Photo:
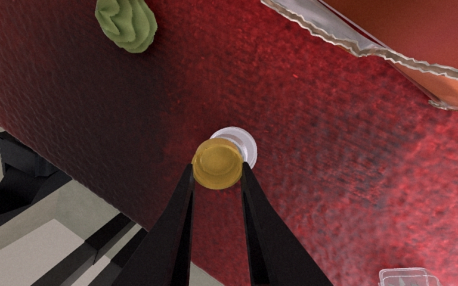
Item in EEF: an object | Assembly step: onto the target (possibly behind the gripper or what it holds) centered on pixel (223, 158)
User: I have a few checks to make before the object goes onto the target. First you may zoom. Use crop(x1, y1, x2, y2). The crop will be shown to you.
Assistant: crop(170, 90, 290, 210)
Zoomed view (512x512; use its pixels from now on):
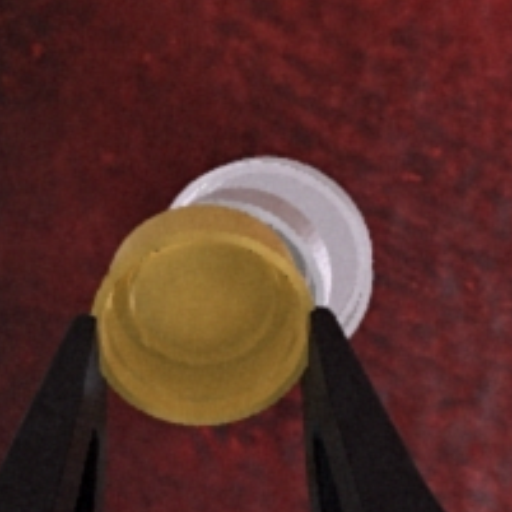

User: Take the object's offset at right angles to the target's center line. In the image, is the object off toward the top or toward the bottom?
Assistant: Top

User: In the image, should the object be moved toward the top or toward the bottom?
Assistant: Bottom

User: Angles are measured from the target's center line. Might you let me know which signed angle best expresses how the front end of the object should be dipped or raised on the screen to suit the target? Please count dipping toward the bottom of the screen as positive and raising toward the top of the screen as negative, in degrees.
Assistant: +6°

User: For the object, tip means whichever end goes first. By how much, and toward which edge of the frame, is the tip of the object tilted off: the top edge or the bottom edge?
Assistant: 6° toward the top edge

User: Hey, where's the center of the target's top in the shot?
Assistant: (227, 294)

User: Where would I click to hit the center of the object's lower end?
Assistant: (203, 290)

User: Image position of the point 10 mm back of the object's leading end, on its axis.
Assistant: (204, 322)

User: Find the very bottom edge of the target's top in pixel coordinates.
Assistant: (228, 383)

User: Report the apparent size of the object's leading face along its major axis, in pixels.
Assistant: 190 px

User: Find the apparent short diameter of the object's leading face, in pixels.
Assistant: 168 px

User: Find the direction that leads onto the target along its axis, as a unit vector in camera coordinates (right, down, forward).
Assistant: [0.25, -0.29, 0.93]

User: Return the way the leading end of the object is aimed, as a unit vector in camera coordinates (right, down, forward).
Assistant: [-0.07, -0.39, 0.92]

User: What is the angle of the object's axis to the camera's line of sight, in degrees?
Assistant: 28°

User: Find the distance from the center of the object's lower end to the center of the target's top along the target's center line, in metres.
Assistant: 0.0136 m

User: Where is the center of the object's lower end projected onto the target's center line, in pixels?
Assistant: (203, 326)

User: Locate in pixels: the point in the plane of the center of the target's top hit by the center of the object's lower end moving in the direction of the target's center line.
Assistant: (227, 261)
